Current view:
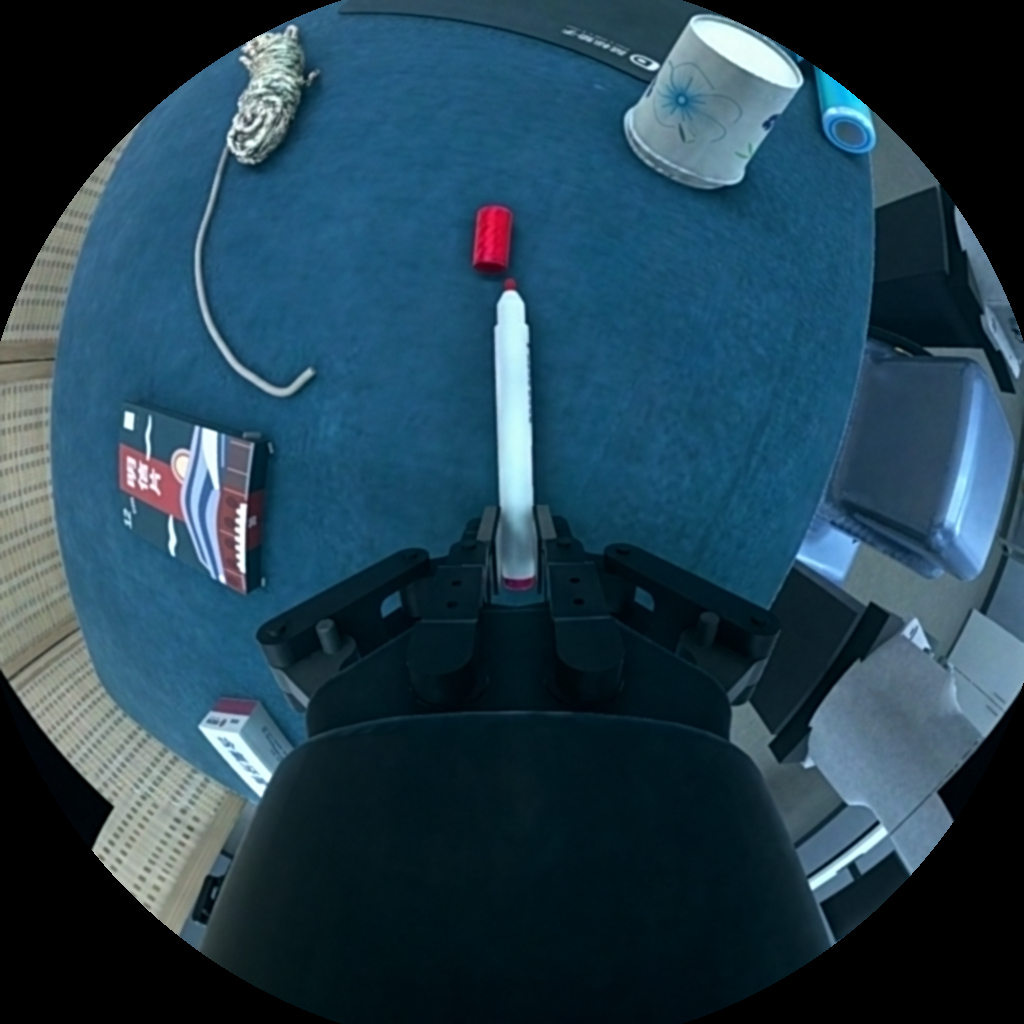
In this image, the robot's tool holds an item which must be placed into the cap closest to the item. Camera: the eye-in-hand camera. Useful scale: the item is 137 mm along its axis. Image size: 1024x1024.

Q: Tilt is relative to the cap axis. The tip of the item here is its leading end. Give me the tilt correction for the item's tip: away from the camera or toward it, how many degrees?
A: Toward the camera, 9°
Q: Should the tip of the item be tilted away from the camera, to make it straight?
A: No
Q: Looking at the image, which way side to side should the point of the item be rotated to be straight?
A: Right
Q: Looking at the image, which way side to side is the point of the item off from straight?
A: Left
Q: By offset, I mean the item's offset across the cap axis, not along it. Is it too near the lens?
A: Yes
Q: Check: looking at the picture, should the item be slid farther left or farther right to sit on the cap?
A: Farther left
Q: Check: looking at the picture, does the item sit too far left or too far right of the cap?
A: Too far right
